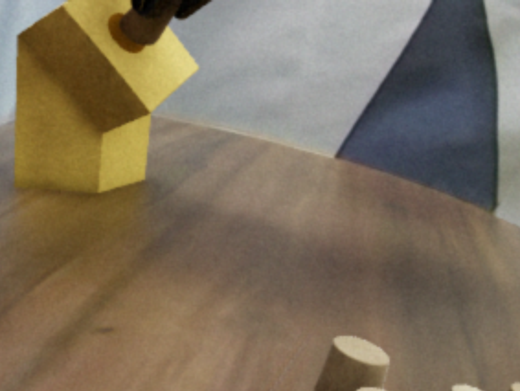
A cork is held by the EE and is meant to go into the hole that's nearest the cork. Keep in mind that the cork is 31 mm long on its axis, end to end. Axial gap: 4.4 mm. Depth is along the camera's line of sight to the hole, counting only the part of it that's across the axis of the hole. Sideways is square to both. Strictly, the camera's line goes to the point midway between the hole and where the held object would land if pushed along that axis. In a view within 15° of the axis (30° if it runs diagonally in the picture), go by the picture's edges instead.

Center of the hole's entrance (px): [126, 33]
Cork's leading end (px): [138, 30]
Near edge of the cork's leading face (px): [126, 37]
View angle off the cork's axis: 49.8°
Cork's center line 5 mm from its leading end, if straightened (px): [145, 26]
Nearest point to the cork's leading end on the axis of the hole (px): [133, 29]
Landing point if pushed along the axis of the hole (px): [132, 33]

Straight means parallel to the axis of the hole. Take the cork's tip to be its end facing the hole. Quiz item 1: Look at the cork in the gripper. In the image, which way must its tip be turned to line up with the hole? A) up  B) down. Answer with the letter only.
A

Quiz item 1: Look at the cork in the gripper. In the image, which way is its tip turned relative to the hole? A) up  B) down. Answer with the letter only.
B

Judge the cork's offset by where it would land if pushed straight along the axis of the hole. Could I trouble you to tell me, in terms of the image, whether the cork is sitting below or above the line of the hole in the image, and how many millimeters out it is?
Below, 2 mm

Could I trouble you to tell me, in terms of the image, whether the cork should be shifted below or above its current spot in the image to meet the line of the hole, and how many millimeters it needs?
Above, 2 mm
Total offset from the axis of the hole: 4 mm
